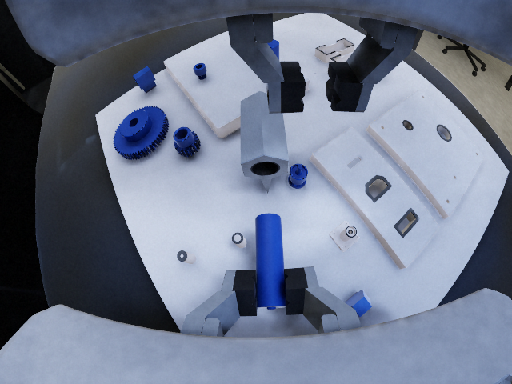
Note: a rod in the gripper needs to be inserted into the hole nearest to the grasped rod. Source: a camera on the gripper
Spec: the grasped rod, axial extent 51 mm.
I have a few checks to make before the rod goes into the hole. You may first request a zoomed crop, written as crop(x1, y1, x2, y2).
crop(150, 130, 370, 350)
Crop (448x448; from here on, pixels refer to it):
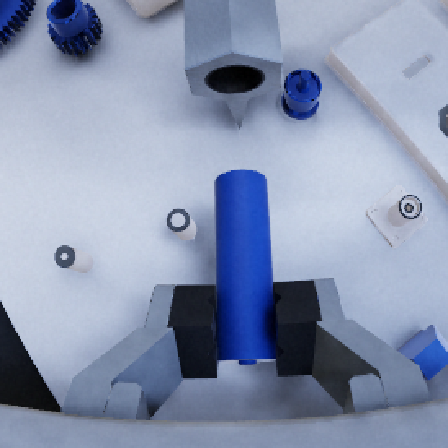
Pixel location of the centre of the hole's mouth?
(235, 79)
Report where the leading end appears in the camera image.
(240, 179)
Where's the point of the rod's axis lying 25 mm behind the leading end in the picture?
(243, 266)
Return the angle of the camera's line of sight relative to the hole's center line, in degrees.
62 deg
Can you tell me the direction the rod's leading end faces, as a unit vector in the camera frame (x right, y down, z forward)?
[-0.01, -0.85, 0.53]
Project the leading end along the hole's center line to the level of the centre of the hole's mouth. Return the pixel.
(234, 83)
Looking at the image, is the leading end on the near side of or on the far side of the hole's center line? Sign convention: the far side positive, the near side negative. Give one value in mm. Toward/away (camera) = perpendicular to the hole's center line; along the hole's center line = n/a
2.1
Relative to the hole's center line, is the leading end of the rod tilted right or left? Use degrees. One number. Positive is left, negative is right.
-1
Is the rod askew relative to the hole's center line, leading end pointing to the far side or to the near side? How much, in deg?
far side, 10 deg
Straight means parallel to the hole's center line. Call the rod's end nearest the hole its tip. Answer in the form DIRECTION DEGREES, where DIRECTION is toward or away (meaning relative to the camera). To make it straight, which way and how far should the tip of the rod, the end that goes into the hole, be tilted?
toward 10
